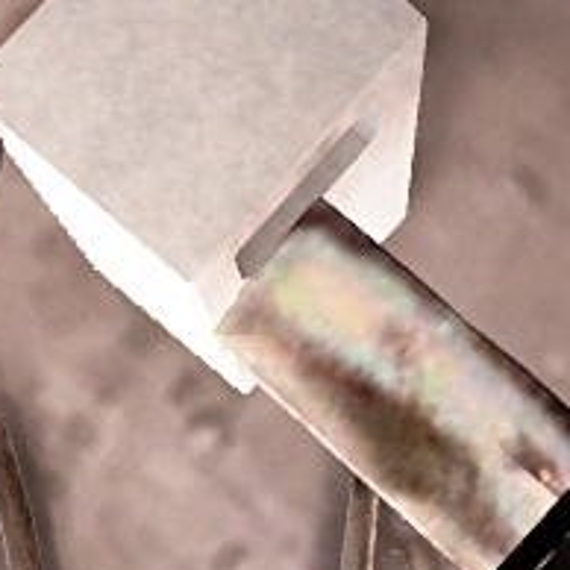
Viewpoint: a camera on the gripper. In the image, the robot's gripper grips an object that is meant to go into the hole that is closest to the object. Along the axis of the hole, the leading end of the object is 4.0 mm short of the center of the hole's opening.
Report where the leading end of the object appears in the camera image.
[264, 267]

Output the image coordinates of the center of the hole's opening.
[309, 192]

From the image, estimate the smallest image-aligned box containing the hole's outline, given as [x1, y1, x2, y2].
[233, 93, 379, 285]

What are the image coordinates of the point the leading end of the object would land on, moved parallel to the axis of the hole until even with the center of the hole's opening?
[238, 244]

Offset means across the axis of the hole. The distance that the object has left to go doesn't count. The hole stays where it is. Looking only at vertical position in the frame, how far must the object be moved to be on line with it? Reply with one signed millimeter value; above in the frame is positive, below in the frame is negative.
+10.6 mm

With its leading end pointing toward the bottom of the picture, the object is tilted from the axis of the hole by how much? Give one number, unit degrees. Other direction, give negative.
+0.4

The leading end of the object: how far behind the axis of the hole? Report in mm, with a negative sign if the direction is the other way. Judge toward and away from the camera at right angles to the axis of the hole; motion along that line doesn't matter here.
-11.3

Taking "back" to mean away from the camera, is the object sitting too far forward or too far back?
too far forward

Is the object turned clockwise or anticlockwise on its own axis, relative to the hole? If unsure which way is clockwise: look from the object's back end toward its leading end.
anticlockwise

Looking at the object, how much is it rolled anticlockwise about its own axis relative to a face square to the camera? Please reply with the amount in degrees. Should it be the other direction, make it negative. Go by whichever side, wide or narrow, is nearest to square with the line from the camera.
-4.9

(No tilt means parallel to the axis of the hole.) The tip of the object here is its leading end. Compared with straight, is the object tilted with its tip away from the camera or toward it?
It's tilted with its tip away from the camera.

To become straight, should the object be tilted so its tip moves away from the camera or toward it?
It should be tilted so its tip moves toward the camera.
